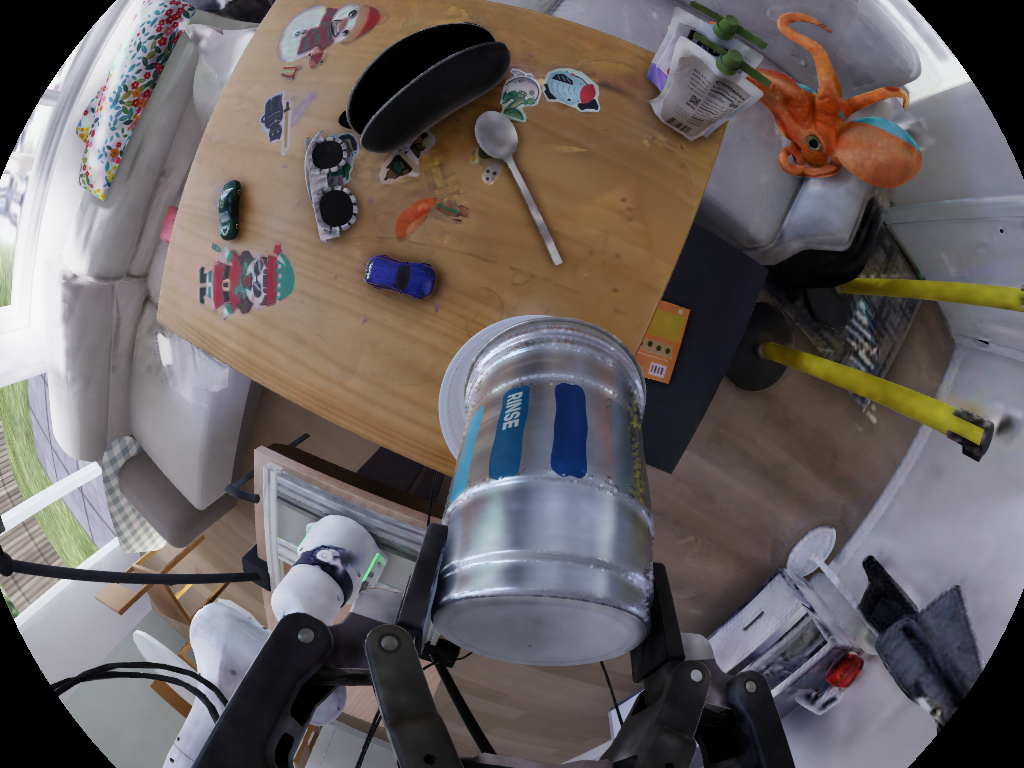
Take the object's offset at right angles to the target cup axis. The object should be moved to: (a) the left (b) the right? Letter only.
a
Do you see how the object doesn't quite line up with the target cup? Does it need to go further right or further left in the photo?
It needs to go further left.
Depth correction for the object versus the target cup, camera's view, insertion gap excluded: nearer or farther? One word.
farther
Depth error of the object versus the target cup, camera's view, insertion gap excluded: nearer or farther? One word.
nearer
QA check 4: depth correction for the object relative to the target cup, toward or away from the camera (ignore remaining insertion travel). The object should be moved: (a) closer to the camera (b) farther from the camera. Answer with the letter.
b
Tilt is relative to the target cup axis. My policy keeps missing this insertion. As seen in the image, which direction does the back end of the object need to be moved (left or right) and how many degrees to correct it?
Right, 4.5 degrees
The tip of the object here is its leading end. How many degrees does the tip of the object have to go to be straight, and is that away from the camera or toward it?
18.4°, away from the camera
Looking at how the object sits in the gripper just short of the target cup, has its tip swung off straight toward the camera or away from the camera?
Its tip has swung 18.4° toward the camera.
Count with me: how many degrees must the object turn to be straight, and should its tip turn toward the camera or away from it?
18.4 degrees, away from the camera.
